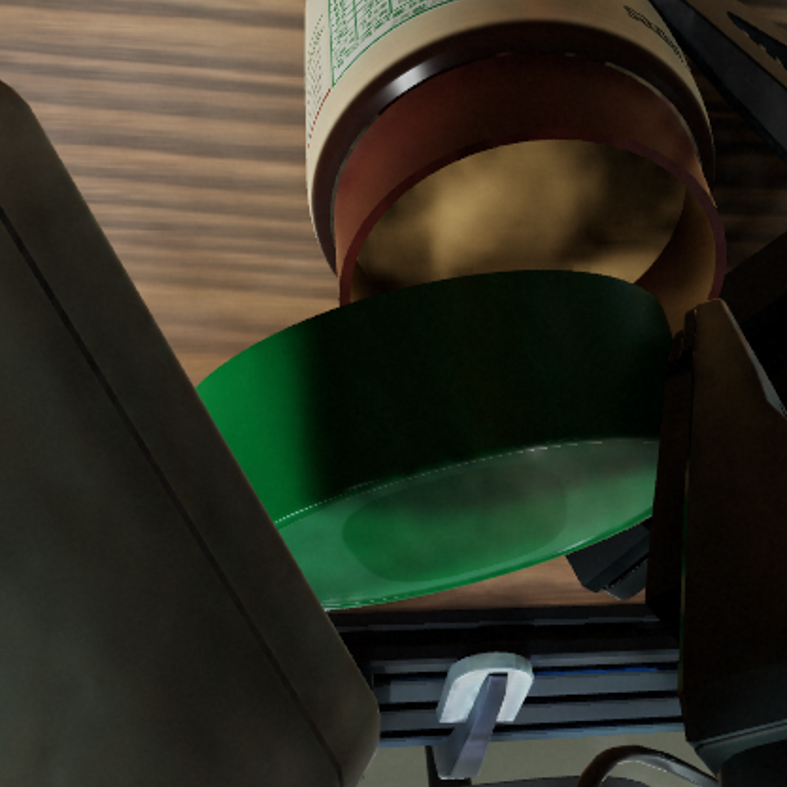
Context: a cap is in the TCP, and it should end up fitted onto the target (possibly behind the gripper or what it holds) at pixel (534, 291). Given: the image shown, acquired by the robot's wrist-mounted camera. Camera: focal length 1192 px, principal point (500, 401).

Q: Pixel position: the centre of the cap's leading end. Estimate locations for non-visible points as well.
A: (426, 392)
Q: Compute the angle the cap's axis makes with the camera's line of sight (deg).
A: 69 deg
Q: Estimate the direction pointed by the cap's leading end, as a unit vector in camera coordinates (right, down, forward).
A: [-0.25, -0.91, 0.33]
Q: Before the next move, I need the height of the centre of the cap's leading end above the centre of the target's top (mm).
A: 22 mm
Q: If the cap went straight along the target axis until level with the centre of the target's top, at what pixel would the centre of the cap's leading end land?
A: (413, 282)
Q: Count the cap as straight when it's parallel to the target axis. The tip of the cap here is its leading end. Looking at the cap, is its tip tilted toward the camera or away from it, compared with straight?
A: toward
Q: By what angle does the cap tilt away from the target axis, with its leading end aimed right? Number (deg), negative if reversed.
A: -5
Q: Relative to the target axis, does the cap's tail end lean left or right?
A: right
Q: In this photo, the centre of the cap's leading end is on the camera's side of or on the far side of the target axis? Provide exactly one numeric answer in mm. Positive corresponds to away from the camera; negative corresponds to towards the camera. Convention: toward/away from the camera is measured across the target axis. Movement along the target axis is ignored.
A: -6
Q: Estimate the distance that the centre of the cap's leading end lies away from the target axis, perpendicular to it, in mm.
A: 19 mm
